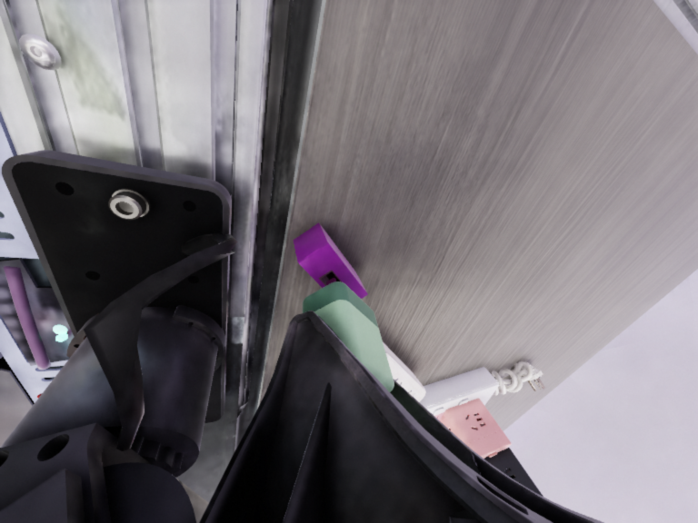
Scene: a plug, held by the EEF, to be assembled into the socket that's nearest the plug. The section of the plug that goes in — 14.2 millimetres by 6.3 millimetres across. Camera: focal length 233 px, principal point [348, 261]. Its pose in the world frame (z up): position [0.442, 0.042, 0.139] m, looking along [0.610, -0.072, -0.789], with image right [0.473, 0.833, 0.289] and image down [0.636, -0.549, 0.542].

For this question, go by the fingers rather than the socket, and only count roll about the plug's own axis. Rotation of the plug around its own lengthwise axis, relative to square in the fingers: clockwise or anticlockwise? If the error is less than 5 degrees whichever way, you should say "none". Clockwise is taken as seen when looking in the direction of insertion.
none

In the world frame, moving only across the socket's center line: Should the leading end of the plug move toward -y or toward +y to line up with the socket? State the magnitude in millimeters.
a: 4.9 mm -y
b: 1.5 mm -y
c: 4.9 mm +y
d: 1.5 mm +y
b

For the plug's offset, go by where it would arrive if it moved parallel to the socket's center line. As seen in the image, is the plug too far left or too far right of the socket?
Too far right

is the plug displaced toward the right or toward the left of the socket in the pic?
toward the right

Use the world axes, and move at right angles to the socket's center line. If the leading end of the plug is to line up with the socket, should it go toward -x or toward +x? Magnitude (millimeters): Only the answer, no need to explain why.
0.5 mm -x

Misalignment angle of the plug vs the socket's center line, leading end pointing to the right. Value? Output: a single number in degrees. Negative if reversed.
9

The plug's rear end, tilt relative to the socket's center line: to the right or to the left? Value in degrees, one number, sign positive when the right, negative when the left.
-9

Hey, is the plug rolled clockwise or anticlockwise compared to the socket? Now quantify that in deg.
4 degrees anticlockwise

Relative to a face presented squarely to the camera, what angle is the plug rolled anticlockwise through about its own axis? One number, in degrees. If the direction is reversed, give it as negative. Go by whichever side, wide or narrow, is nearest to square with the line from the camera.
28

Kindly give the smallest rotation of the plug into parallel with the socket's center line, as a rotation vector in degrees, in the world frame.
[-10, -3, 0]

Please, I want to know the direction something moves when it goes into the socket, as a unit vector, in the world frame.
[0.00, 0.00, -1.00]

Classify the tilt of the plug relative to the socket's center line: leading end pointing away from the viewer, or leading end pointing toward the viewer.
Toward

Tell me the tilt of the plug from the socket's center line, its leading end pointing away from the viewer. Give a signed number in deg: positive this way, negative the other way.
-5
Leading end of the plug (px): [336, 285]
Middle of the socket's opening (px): [333, 282]
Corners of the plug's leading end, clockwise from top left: [325, 281], [334, 276], [347, 288], [338, 293]
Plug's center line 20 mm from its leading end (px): [340, 311]
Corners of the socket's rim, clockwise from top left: [320, 278], [331, 271], [344, 286], [334, 293]
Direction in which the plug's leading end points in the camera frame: [-0.16, -0.66, 0.74]
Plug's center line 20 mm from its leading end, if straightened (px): [345, 308]
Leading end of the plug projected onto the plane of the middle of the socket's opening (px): [335, 282]
